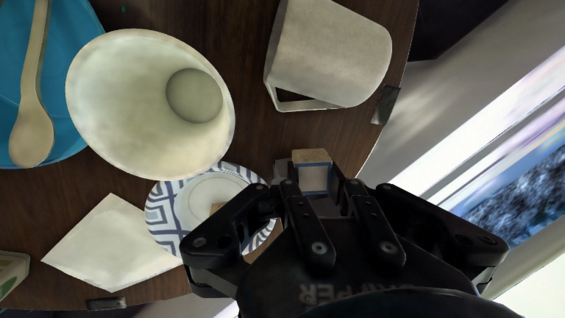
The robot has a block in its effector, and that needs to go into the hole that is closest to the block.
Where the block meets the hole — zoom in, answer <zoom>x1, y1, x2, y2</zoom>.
<zoom>240, 120, 370, 250</zoom>
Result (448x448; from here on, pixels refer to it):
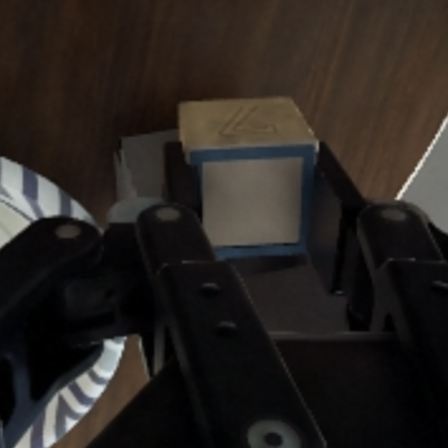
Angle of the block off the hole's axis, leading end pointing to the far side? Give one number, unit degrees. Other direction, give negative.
-15.5
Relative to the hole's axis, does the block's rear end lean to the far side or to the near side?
far side
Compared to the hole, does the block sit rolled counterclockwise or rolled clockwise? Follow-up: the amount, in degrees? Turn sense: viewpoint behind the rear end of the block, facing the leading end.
clockwise, 9.3°
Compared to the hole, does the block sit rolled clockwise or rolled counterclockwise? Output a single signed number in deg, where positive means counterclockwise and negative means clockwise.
-9.3
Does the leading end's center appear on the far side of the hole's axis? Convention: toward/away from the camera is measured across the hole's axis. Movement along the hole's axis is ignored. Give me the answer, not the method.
no
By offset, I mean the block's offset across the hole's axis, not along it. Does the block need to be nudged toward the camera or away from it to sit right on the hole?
Away from it
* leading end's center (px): (242, 226)
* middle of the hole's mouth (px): (240, 233)
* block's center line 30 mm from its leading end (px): (244, 120)
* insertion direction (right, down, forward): [0.05, 0.78, 0.63]
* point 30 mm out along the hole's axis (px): (244, 158)
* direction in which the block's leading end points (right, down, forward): [0.04, 0.92, 0.40]
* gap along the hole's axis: 23 mm
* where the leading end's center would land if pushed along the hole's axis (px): (239, 282)
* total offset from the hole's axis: 19 mm
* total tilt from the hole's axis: 15.6°
